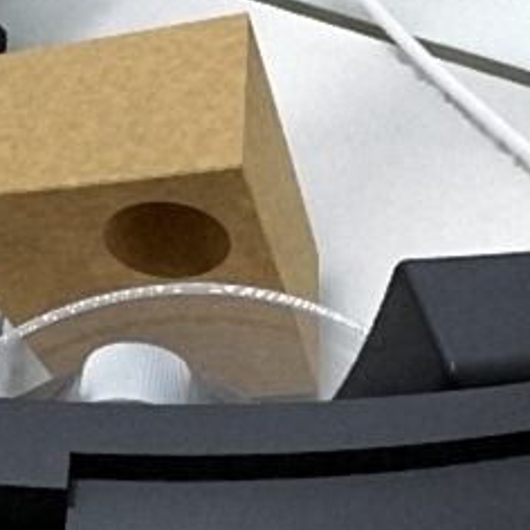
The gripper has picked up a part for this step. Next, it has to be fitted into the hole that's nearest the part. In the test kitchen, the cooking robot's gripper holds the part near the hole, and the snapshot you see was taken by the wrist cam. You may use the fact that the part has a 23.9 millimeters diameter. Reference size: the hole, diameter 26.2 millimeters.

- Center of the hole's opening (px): (166, 242)
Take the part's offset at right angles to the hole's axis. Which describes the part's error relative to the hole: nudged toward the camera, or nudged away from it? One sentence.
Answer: It's nudged away from the camera.
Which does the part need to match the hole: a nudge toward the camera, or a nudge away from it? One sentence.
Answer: It needs a nudge toward the camera.
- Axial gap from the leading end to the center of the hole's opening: 23.4 mm
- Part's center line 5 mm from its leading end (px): (134, 391)
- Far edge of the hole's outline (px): (161, 277)
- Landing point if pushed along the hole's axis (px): (151, 277)
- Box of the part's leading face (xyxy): [85, 340, 191, 398]
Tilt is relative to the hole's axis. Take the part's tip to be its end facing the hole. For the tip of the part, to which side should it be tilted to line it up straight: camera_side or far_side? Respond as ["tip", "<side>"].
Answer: ["tip", "camera_side"]
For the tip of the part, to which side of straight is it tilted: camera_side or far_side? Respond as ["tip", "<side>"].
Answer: ["tip", "far_side"]
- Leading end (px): (137, 371)
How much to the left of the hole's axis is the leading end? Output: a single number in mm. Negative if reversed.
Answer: 2.1
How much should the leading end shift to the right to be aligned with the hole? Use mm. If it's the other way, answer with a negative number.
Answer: 2.1
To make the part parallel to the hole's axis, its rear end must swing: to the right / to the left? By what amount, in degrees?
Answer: 0.7° left
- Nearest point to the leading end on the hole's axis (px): (153, 340)
